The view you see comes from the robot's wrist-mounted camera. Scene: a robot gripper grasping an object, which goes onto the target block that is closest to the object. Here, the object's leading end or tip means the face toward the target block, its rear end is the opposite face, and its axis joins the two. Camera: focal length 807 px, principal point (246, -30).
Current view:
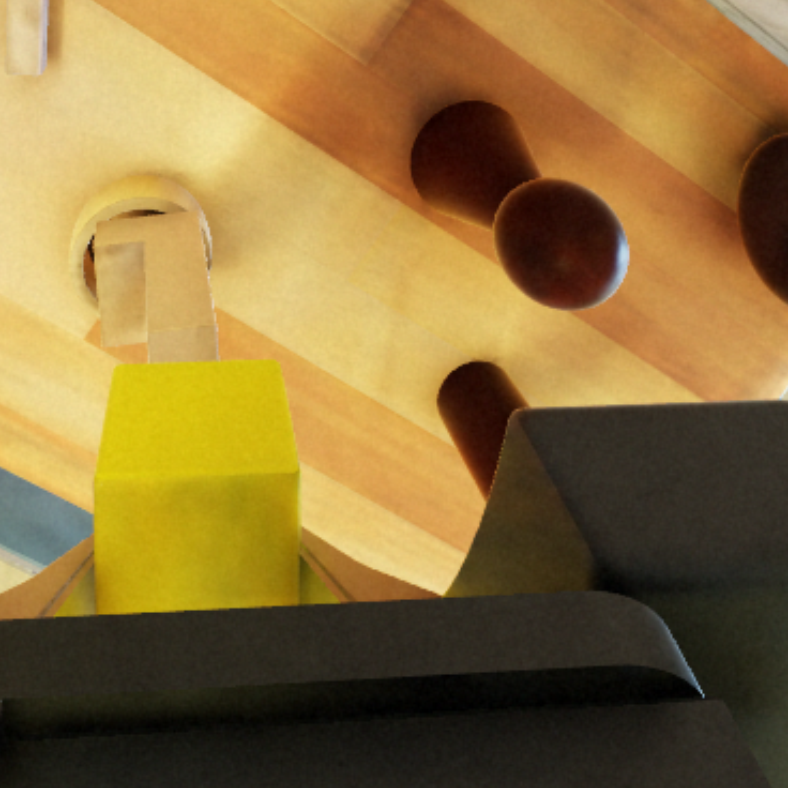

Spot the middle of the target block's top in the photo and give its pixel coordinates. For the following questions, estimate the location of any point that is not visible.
(184, 389)
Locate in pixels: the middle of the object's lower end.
(197, 521)
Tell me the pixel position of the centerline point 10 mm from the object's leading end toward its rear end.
(197, 568)
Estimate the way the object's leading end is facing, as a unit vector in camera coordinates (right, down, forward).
[-0.06, -0.08, 0.99]
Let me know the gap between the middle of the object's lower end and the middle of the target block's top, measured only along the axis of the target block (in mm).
35.6
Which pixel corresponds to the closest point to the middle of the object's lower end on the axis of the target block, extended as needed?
(196, 522)
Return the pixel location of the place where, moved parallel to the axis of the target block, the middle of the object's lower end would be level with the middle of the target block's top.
(185, 389)
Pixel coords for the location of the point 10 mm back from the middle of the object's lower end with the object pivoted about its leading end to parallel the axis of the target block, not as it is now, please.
(201, 571)
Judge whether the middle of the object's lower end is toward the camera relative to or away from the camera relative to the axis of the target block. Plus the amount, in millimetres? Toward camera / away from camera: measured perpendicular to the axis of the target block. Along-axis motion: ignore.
0.2 mm toward
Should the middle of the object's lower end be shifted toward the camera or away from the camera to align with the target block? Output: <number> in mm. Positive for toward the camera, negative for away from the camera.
-0.2
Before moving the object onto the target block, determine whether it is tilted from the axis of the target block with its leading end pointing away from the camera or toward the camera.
away
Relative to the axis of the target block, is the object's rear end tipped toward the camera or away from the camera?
toward
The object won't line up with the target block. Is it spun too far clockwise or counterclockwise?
It's spun 4.5° too far clockwise.
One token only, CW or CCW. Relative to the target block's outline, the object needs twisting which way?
CCW
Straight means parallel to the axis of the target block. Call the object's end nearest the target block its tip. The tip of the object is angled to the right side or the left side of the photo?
It is angled to the right side.
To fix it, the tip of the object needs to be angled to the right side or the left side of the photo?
It needs to be angled to the left side.
